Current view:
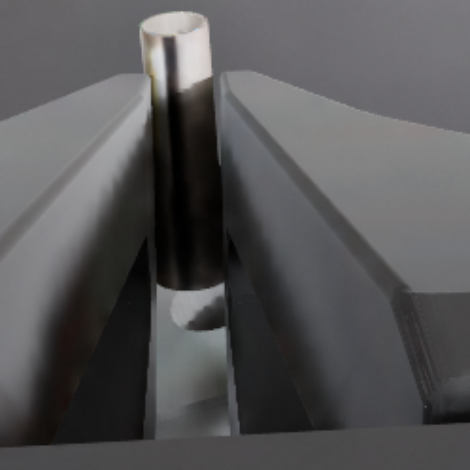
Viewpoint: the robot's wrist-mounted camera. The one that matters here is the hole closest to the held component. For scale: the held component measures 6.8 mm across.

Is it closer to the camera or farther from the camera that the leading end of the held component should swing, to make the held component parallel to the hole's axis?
farther
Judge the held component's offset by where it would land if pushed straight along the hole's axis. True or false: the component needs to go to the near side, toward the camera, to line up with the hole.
False
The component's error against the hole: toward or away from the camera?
Toward
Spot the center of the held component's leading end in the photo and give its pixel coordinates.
(194, 268)
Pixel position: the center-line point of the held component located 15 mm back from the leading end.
(179, 93)
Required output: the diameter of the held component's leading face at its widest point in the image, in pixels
87
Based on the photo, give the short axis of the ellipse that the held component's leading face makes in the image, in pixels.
44
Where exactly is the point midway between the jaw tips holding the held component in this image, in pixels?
(187, 153)
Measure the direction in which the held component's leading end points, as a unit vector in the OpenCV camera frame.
[0.04, 0.95, 0.32]
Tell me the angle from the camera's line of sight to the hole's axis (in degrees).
56
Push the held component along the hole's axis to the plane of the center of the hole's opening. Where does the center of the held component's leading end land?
(225, 341)
